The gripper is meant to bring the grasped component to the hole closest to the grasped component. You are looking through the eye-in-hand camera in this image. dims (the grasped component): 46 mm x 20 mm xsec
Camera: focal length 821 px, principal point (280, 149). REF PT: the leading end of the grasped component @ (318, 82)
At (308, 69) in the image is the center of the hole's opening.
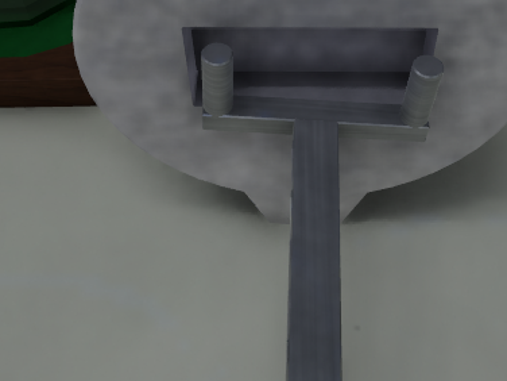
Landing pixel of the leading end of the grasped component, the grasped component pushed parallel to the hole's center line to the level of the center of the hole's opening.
(318, 69)
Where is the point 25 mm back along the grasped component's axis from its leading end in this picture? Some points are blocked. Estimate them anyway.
(318, 185)
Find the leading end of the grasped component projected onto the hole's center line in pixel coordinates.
(308, 82)
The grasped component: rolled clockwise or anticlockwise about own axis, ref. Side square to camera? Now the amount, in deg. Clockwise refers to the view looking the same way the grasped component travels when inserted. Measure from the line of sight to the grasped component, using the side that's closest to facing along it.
5.0° clockwise
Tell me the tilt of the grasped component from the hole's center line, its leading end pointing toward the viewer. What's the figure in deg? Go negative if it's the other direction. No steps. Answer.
0.5
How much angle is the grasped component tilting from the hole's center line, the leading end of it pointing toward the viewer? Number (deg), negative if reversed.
0.5
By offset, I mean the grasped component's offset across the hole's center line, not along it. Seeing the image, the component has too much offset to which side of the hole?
The right
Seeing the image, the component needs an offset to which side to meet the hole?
The left
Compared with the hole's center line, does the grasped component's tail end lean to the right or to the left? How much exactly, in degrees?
0.9° left
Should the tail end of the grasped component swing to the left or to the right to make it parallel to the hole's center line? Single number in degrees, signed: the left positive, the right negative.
-0.9
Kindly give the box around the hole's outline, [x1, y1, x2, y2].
[181, 27, 438, 107]
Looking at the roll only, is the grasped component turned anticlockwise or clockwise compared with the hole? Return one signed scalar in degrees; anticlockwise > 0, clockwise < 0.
-3.6
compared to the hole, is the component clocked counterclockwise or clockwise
clockwise
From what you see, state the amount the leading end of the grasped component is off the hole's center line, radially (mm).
1.9
